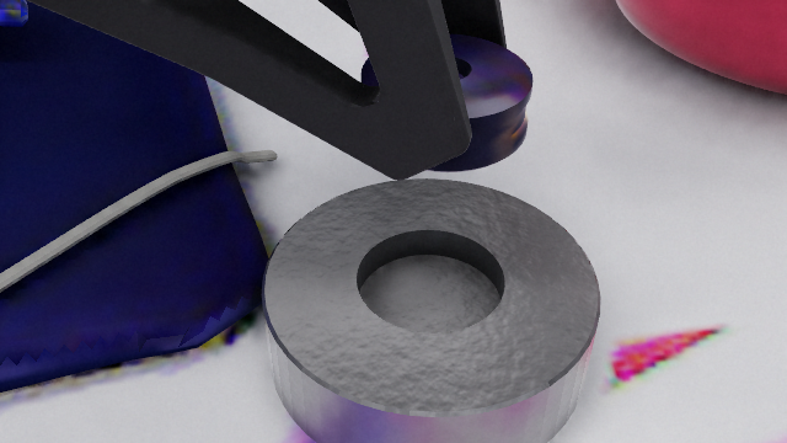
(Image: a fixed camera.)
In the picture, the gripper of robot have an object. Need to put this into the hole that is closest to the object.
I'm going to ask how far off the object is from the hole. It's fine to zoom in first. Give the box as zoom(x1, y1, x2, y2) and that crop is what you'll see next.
zoom(210, 20, 570, 380)
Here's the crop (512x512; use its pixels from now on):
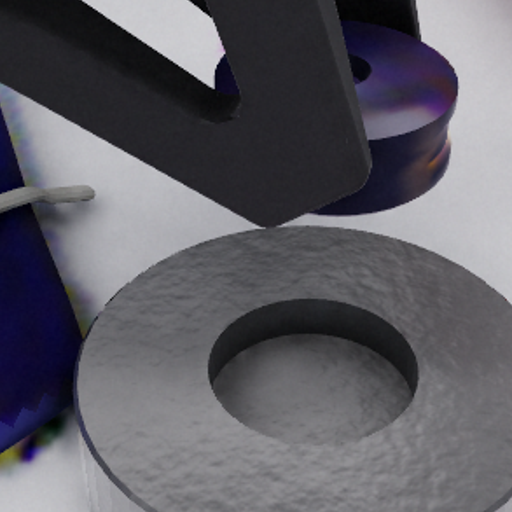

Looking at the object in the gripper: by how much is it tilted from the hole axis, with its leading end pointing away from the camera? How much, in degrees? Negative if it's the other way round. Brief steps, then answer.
Leading end at (331, 154)
10 mm back along its center line: (335, 79)
If it were straight, that would be at (335, 80)
The difference has a component of 1.2 px away from the camera
At about 4.5 px/mm, that's 1.2 / 4.5 = 0.3 mm
Its tail end leans asin(0.3 / 10) = 2° that way, so its leading end points towards the camera
Answer: -2

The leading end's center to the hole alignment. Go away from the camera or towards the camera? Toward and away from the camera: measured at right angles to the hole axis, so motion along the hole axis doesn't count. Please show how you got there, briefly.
Leading end at (331, 154), hole at (313, 366)
Gap along the axis ≈ 32.6 mm
Pushed straight in, it lands at (321, 354)
Its miss has a component of 12.5 px away from the camera
Scale that way ≈ 5.08 px/mm
Offset = 12.5 / 5.08 = 2.5 mm
Answer: towards

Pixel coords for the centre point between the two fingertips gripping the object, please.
(350, 137)

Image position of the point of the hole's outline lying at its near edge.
(308, 444)

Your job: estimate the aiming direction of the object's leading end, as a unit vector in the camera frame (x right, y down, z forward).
[-0.01, 0.78, 0.62]

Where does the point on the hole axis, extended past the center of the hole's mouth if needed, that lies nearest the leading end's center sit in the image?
(322, 165)
